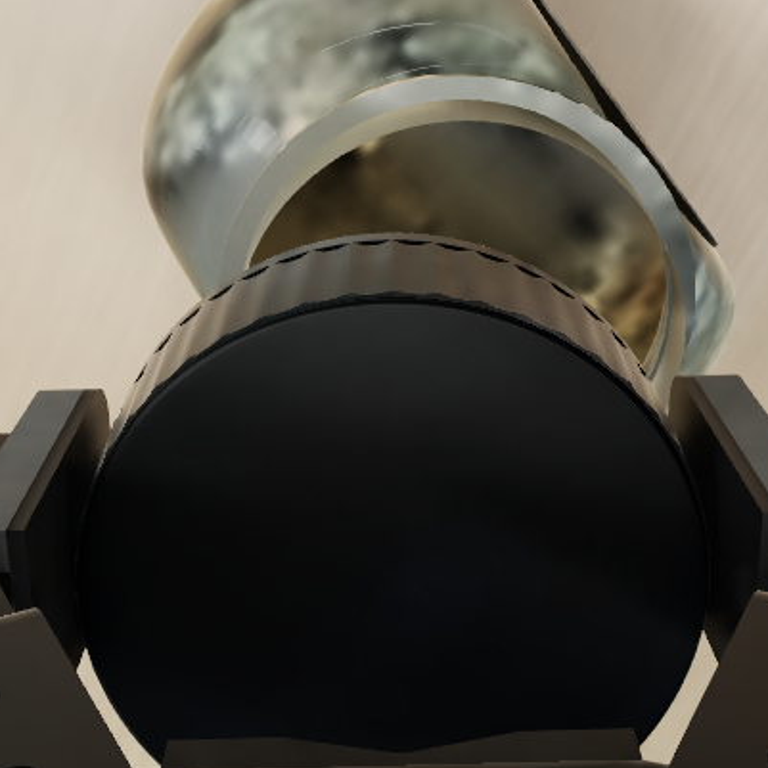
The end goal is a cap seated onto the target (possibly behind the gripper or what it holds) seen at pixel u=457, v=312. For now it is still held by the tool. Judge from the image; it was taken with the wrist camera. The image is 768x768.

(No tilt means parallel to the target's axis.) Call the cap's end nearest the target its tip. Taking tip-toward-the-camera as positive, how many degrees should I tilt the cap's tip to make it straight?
4 degrees
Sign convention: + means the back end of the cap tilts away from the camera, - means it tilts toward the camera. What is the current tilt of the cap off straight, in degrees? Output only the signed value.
-4
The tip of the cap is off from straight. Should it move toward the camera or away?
toward
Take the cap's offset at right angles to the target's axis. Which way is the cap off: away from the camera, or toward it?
away
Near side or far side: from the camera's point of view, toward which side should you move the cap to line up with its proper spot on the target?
Near side
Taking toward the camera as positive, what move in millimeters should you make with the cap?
10.1 mm
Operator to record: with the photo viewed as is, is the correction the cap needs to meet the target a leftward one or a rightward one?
Rightward
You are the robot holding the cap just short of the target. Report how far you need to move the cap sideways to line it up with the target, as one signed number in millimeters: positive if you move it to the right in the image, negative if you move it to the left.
+10.3 mm
